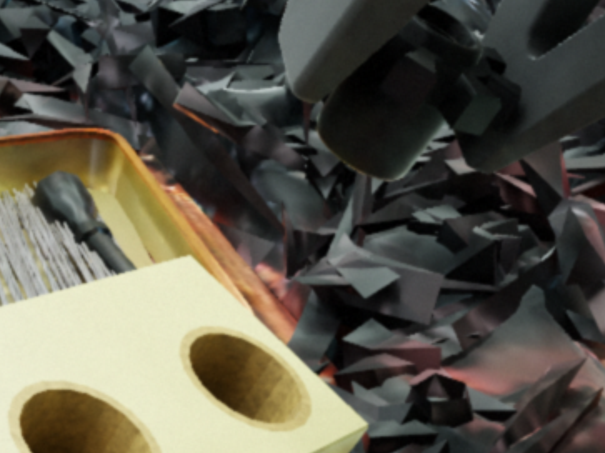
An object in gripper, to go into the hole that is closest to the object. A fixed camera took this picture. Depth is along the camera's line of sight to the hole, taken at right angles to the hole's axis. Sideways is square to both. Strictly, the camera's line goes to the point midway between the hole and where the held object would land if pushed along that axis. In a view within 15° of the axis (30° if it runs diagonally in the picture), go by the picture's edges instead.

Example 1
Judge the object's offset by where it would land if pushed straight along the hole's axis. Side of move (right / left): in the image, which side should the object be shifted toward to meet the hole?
Right
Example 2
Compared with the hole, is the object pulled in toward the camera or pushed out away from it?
Pushed out
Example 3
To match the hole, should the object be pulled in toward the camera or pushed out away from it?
Pulled in
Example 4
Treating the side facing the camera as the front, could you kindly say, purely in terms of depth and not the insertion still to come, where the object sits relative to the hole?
Behind it
